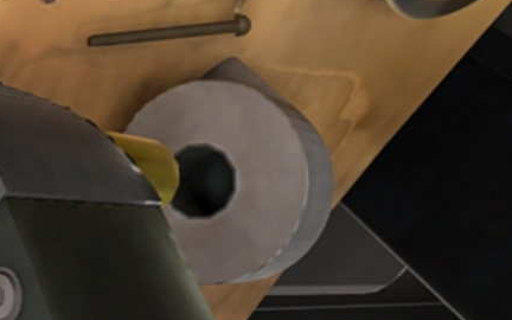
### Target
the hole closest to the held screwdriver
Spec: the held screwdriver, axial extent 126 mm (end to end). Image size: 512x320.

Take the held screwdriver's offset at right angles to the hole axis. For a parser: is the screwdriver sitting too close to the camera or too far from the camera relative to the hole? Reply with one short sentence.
It is too close to the camera.
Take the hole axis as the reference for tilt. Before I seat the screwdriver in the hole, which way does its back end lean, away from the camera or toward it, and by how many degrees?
Away from the camera, by 7 degrees.
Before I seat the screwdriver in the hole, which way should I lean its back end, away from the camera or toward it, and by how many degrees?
Toward the camera, by 7 degrees.
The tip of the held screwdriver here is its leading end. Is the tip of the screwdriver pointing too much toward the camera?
Yes
